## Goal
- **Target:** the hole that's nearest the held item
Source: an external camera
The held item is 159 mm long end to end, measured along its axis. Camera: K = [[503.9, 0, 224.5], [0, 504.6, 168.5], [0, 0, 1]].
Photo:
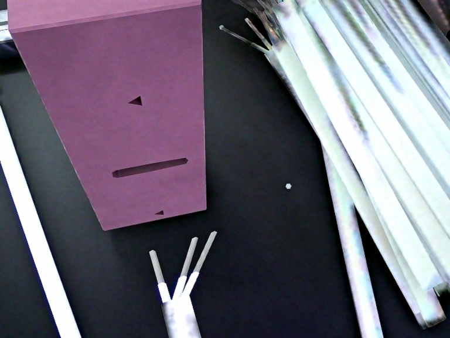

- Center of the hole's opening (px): [150, 167]
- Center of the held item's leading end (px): [183, 242]
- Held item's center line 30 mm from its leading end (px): [210, 323]
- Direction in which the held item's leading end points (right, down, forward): [-0.32, -0.69, 0.65]
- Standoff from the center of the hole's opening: 24.7 mm
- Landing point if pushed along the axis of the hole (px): [170, 178]
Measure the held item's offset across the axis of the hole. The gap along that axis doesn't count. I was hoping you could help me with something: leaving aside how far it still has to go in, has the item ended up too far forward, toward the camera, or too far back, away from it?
back
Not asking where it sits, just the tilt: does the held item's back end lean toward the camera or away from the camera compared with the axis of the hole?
Toward
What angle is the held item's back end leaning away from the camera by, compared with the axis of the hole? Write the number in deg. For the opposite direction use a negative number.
-13
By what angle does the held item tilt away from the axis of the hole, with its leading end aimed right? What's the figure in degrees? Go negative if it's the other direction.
-5
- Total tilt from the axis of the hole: 14 deg
